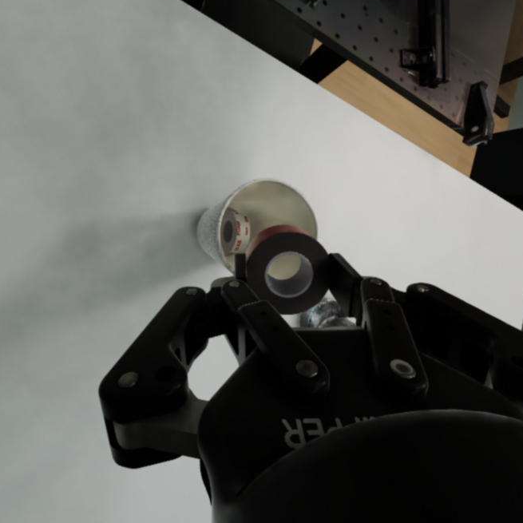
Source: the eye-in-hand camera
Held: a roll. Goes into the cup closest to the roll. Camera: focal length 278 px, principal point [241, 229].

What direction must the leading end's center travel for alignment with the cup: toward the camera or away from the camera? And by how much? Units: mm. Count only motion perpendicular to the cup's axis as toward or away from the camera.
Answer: Away, 1 mm
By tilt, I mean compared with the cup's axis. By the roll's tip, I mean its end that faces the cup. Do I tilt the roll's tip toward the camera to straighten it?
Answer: Yes.
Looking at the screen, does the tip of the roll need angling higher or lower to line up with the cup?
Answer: Lower
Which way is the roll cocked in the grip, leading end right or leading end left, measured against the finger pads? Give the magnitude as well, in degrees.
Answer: Left, 0.1°
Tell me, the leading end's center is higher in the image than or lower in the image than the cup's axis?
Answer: Lower
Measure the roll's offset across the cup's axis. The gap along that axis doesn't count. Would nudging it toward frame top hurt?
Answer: No
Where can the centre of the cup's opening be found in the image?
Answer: [271, 234]
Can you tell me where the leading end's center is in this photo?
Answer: [282, 262]
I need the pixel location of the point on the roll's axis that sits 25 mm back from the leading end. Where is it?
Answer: [289, 275]
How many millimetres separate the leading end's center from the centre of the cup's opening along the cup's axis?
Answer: 24 mm
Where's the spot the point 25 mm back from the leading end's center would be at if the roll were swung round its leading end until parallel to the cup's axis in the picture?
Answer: [302, 267]
